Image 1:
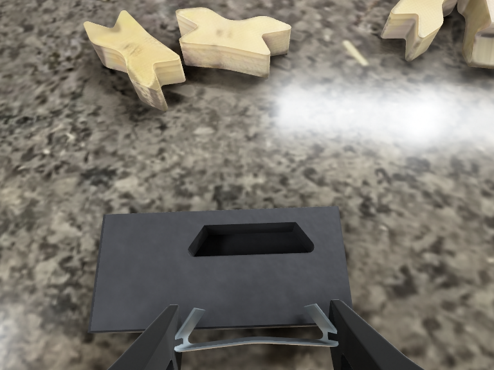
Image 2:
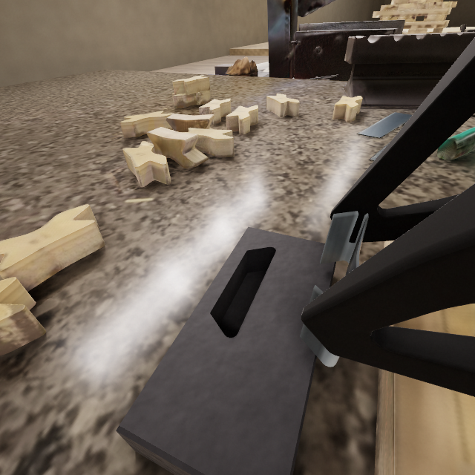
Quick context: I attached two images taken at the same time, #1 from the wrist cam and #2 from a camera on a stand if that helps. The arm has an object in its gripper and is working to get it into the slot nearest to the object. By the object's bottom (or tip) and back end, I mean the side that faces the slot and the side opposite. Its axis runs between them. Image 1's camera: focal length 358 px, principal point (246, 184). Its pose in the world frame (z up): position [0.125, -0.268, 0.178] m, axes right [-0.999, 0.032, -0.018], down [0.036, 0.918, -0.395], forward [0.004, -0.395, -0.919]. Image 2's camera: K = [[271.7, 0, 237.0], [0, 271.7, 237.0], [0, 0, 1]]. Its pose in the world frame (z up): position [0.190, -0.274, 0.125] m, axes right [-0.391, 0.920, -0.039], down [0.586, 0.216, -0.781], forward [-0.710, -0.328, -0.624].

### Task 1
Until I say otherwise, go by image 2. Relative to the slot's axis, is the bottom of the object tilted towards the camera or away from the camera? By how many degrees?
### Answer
0 degrees
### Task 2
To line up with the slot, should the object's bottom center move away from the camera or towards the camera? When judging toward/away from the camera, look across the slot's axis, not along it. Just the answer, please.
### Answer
Away
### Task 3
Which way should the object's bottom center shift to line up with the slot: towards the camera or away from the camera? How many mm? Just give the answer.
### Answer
5.4 mm away
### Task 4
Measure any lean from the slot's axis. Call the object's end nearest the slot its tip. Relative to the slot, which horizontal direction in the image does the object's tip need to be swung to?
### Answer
Right
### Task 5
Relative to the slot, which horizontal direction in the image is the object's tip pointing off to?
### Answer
Left
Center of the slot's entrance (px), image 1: (250, 238)
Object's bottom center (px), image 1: (255, 325)
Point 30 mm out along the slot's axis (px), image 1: (249, 213)
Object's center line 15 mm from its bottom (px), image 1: (255, 326)
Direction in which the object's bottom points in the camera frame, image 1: [0.01, 0.35, 0.94]
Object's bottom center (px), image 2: (327, 300)
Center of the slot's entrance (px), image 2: (244, 282)
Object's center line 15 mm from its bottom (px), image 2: (338, 269)
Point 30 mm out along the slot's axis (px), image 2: (242, 218)
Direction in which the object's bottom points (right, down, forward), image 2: [-0.01, 0.77, 0.64]
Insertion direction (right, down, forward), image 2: [0.04, 0.78, 0.62]
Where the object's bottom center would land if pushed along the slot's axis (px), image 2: (326, 304)
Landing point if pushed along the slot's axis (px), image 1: (255, 325)
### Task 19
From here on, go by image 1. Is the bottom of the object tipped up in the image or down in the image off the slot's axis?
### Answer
Up
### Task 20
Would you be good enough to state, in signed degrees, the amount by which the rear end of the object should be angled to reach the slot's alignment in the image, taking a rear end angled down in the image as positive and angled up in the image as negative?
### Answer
-3°
